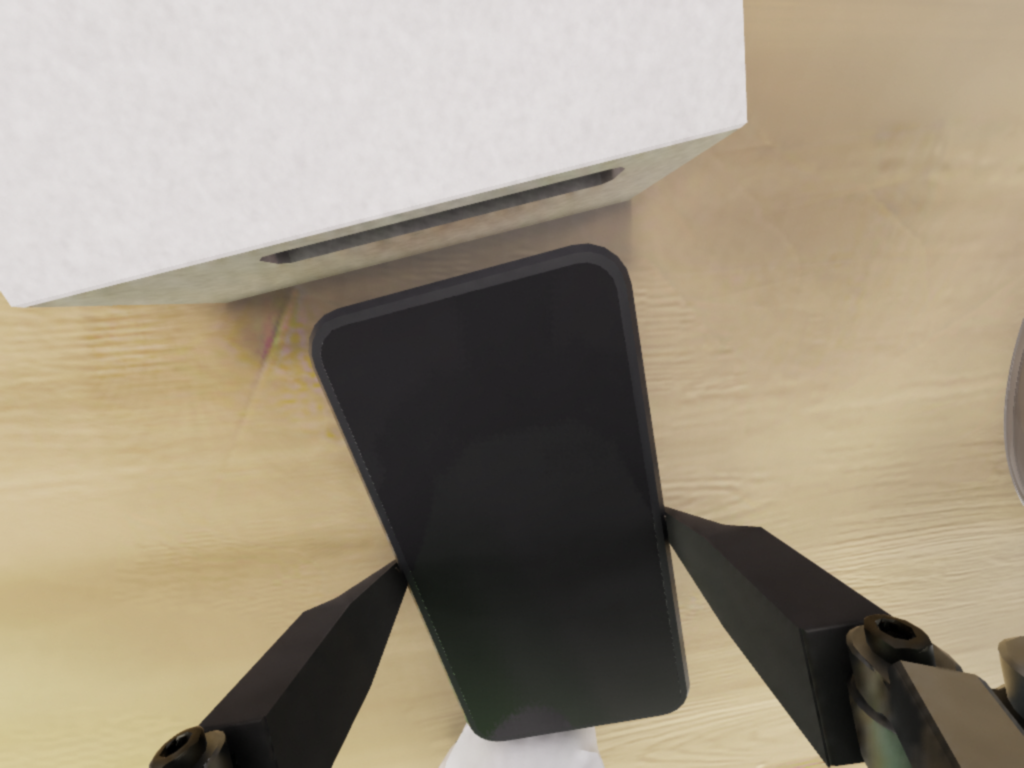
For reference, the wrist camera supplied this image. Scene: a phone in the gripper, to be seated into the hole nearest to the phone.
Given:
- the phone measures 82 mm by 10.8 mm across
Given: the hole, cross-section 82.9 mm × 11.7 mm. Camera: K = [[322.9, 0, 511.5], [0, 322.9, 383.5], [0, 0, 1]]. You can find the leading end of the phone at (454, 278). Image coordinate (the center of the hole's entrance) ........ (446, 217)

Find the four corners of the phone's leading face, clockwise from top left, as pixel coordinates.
(313, 314), (597, 237), (588, 243), (334, 312)
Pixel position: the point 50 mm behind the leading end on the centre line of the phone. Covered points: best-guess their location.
(505, 455)
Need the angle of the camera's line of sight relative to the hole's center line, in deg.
77 deg
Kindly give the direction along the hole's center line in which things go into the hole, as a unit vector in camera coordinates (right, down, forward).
[-0.24, -0.93, -0.28]
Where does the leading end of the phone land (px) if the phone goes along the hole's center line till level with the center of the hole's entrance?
(438, 221)
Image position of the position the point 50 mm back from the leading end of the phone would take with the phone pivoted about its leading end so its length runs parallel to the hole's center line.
(504, 454)
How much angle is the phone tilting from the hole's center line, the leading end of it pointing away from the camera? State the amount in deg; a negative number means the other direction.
1
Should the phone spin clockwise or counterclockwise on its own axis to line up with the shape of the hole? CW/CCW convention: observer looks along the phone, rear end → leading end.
Clockwise
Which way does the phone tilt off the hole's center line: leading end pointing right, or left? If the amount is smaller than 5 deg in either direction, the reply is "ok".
ok
